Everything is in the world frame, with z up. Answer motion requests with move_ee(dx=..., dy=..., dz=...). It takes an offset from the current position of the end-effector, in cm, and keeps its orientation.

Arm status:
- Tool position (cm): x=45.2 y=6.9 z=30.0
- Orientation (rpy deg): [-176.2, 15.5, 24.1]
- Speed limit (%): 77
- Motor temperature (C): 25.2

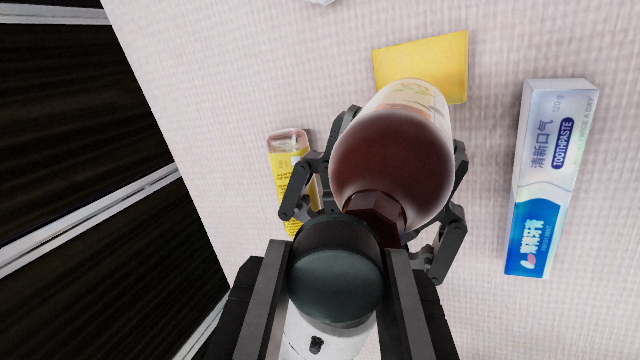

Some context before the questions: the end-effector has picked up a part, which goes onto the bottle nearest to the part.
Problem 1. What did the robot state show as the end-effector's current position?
x=45.2 y=6.9 z=30.0

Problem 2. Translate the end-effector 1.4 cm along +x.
move_ee(dx=1.4, dy=0.0, dz=0.0)

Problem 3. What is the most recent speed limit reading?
77%
